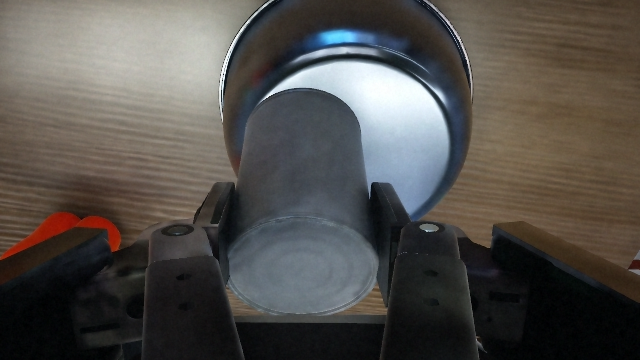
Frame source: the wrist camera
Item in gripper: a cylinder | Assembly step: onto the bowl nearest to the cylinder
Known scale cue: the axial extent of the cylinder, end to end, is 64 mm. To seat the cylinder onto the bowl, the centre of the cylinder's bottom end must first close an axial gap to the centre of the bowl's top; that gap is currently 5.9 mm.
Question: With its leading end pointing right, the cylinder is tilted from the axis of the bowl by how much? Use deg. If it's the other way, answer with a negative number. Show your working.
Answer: Leading end at (303, 137)
50 mm back along its center line: (302, 237)
If it were straight, that would be at (295, 219)
The difference has a component of 6.3 px right
At about 3.46 px/mm, that's 6.3 / 3.46 = 1.8 mm
Its rear end leans asin(1.8 / 50) = 2° that way, so its leading end points left
Final answer: -2
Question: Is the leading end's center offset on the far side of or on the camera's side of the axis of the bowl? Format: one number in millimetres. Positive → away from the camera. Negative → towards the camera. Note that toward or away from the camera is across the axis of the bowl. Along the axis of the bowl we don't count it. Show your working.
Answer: Leading end at (303, 137), bowl at (348, 157)
Gap along the axis ≈ 5.9 mm
Pushed straight on, it lands at (303, 130)
Its miss has a component of 26.7 px towards the camera
Scale that way ≈ 2.28 px/mm
Offset = 26.7 / 2.28 = 11.7 mm
Final answer: -11.7
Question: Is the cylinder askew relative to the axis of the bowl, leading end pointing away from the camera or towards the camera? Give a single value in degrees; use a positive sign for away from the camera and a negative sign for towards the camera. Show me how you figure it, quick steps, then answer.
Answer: If it were straight, the cylinder would be seen about 28° from end-on
It's seen about 35° from end-on
Its rear end leans 35 - 28 = 7° away from the camera, so its leading end points towards the camera
Final answer: -7
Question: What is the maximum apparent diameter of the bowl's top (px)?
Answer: 216 px
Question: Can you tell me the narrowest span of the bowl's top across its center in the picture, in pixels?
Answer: 187 px
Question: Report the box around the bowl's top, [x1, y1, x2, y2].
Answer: [240, 53, 456, 240]
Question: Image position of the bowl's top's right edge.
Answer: (456, 159)
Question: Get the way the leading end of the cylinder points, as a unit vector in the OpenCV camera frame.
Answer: [-0.02, -0.65, 0.76]
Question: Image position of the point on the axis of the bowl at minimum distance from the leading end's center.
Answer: (348, 165)
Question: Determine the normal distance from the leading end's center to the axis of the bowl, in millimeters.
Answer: 20.8 mm
